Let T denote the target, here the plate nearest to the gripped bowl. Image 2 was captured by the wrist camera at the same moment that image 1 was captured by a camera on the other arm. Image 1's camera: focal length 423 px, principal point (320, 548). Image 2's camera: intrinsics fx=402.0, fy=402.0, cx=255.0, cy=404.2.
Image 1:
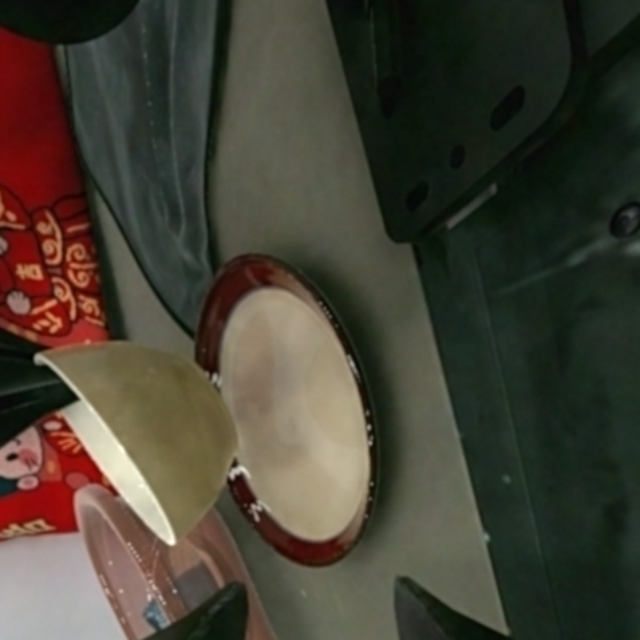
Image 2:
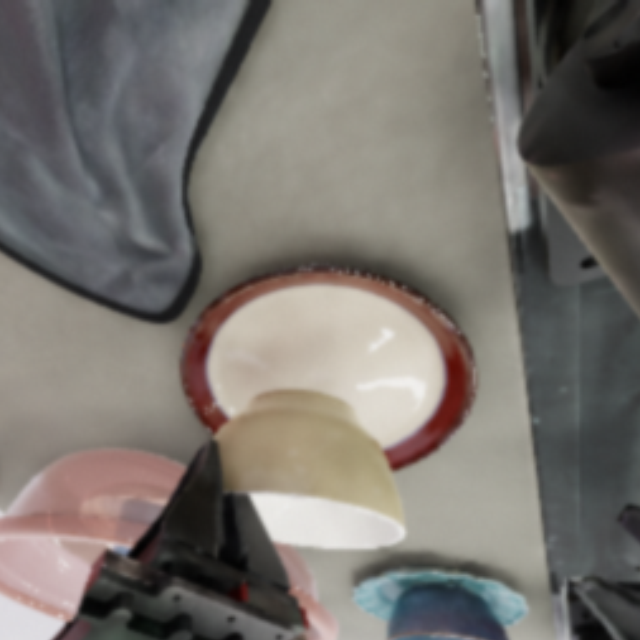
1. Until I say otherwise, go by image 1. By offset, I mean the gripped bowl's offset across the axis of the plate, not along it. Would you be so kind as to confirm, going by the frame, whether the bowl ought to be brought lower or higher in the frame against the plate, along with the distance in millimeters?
Lower, 25 mm

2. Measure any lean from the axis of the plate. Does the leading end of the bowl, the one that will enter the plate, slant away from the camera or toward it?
toward

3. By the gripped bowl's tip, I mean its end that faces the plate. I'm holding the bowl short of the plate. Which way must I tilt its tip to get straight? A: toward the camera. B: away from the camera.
B

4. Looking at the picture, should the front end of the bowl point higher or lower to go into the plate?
lower

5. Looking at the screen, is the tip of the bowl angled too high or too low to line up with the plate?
Too high
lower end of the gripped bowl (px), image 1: (203, 407)
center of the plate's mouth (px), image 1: (266, 433)
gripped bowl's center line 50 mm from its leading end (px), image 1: (133, 447)
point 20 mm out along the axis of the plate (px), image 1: (241, 440)
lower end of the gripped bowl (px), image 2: (300, 417)
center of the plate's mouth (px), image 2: (318, 400)
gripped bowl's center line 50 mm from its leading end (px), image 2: (292, 497)
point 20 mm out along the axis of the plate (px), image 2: (315, 421)
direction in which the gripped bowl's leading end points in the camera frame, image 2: [0.14, -0.88, 0.46]
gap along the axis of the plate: 0.039 m
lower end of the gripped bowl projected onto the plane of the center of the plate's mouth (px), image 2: (306, 375)
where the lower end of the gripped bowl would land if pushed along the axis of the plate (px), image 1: (255, 396)
